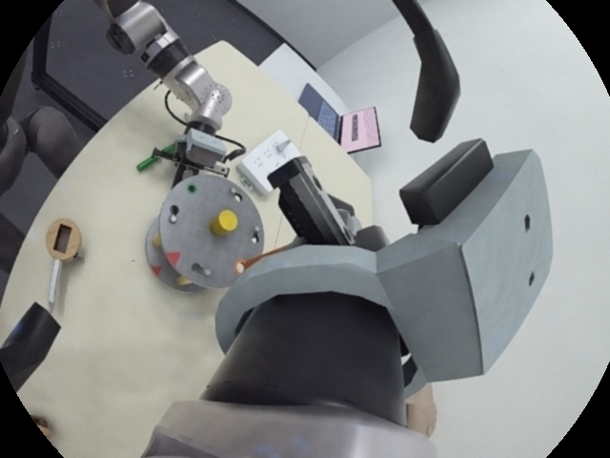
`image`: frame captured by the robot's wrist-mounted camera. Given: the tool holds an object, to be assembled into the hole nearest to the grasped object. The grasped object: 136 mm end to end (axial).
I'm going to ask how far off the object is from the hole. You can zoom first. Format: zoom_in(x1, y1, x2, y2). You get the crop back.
zoom_in(190, 230, 290, 330)
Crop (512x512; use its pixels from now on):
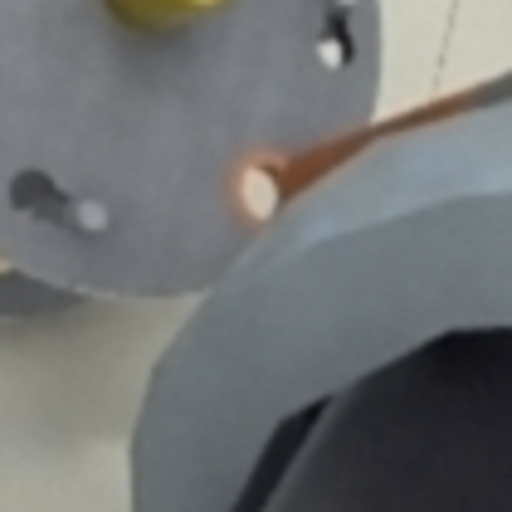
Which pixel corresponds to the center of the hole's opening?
(266, 191)
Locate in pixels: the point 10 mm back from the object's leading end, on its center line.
(322, 175)
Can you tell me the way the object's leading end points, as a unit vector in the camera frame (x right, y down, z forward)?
[-0.71, 0.30, 0.64]
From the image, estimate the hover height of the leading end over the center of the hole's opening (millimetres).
19.6 mm
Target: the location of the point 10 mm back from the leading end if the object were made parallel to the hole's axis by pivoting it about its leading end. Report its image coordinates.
(322, 176)
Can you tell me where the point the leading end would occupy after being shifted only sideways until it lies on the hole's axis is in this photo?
(312, 177)
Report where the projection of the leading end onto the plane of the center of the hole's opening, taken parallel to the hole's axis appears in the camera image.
(250, 197)
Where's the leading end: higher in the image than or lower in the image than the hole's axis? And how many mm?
Lower, 0.4 mm
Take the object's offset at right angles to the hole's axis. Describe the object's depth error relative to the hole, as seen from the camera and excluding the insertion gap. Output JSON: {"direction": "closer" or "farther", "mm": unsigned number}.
{"direction": "closer", "mm": 4.4}
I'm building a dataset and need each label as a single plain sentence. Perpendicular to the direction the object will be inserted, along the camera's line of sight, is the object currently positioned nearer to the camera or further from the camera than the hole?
It is positioned nearer to the camera.
